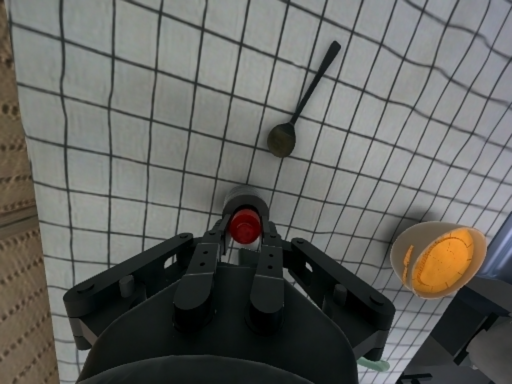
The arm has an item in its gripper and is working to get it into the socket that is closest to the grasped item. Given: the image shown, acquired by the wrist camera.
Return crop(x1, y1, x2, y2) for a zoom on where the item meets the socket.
crop(170, 180, 270, 280)
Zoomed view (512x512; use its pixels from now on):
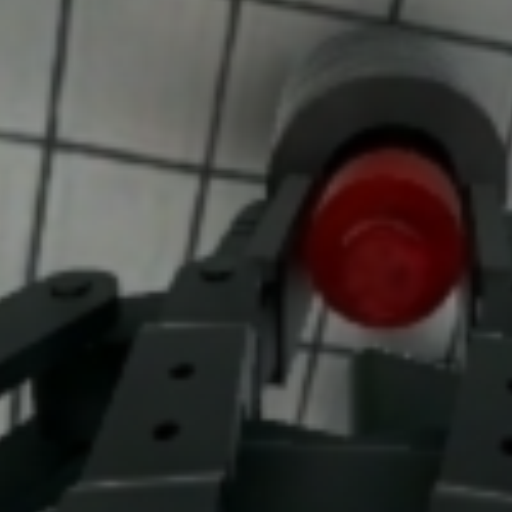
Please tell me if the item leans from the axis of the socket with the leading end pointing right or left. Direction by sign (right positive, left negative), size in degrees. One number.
6
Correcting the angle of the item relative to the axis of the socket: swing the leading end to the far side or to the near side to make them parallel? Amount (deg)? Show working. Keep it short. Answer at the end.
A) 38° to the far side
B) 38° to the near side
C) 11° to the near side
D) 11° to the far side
Leading end at (391, 218)
30 mm back along its center line: (380, 272)
If it were straight, that would be at (405, 302)
The difference has a component of 31.7 px to the near side
At about 5.38 px/mm, that's 31.7 / 5.38 = 5.9 mm
Its tail end leans asin(5.9 / 30) = 11° that way, so its leading end points to the far side
Final answer: C
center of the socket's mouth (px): (390, 189)
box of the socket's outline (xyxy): [319, 123, 459, 252]
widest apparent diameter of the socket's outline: 142 px
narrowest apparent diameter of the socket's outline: 128 px
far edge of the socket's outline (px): (400, 251)
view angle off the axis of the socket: 25°
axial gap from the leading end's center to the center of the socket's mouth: 7.6 mm
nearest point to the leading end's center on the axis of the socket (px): (393, 206)
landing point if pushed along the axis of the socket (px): (388, 201)
